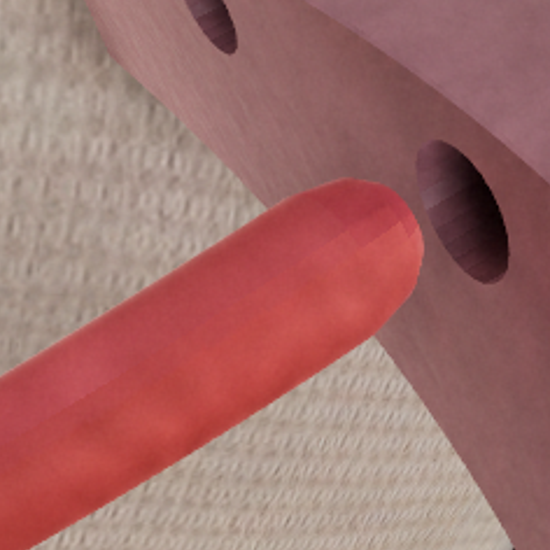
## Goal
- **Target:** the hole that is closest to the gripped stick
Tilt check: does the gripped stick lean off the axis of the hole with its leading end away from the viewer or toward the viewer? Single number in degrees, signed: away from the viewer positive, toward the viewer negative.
11
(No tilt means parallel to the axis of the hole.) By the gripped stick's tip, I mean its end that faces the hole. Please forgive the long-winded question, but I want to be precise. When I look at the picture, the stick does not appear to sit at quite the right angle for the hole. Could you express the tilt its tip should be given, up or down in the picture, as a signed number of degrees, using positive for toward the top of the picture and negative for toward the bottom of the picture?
-3°
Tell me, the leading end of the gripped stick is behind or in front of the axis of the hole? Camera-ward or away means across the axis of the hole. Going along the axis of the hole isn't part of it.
In front
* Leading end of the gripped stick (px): (391, 226)
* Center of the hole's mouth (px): (461, 212)
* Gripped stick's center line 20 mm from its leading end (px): (241, 321)
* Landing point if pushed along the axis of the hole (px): (459, 188)
